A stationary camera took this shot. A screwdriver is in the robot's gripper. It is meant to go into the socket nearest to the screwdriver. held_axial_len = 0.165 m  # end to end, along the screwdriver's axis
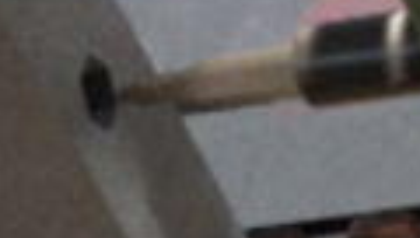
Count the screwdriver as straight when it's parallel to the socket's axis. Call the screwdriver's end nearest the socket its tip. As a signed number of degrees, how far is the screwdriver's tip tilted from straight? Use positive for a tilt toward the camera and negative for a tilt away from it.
-5.1°
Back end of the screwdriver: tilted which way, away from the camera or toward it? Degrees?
Toward the camera, 5.1°
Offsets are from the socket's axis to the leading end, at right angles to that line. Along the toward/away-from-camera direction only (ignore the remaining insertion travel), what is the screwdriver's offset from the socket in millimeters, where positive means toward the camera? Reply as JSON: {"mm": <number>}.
{"mm": -3}
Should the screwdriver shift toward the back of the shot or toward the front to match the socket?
Toward the front
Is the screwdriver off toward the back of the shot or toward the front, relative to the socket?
Toward the back
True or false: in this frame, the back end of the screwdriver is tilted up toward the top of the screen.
False
